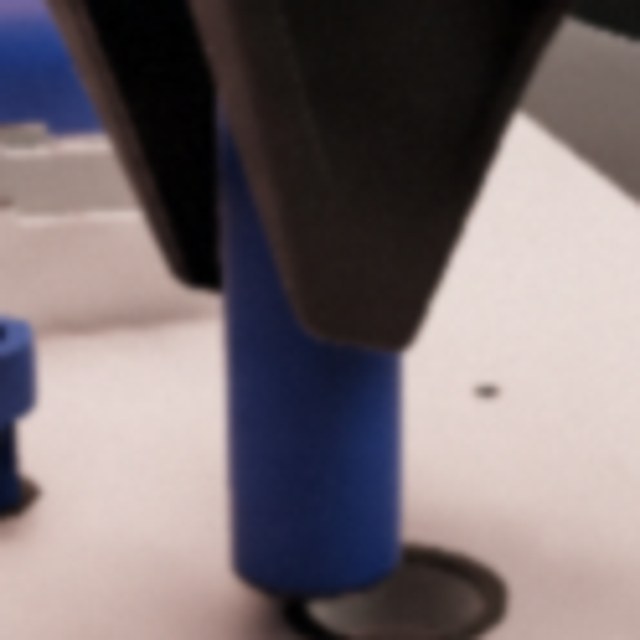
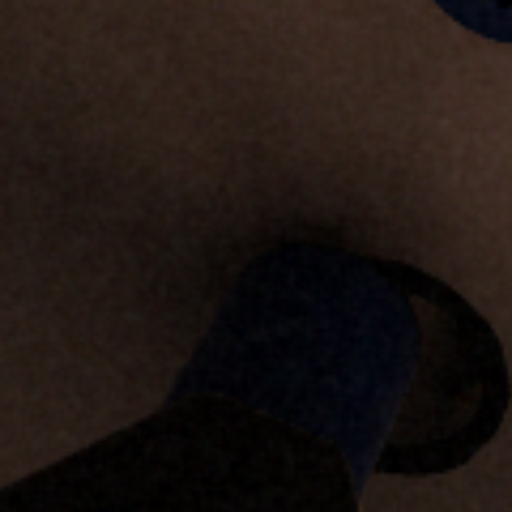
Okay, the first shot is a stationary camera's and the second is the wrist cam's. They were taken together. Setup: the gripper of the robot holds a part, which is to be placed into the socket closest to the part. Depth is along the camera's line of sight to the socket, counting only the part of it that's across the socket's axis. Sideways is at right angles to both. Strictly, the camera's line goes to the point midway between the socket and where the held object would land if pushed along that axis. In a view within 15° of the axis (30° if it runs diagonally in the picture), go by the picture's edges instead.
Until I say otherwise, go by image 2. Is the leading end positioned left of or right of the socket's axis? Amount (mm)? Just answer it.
Left, 5.8 mm

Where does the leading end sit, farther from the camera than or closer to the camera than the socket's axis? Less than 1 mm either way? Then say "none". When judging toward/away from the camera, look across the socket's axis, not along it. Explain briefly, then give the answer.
Image 2: leading end at (325, 325), socket at (382, 370)
Image 1: leading end at (316, 562), socket at (395, 596)
Let g be the gap along the axis, d the offset away from image 2's camera, and s the offset to the right in image 2
s ≈ -5.8 mm
In image 2 it looks -1.2 mm out along the axis: 0.62 g + 0.78 d + 0.02 s = -1.2
In image 1 it looks 3.2 mm out along the axis: 0.87 g - 0.26 d + 0.42 s = 3.2
Solving: g = 4.9 mm, d = -5.3 mm
Answer: Closer
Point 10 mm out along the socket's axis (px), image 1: (395, 503)
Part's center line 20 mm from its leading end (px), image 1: (313, 365)
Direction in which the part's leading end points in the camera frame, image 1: [0.00, 0.96, 0.29]
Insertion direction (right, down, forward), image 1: [-0.01, 0.95, 0.31]
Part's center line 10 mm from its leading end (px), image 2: (288, 396)
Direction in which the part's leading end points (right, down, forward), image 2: [0.27, -0.51, 0.82]
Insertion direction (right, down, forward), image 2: [0.28, -0.51, 0.81]
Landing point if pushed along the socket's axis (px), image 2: (343, 293)
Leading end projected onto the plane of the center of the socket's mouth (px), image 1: (316, 608)
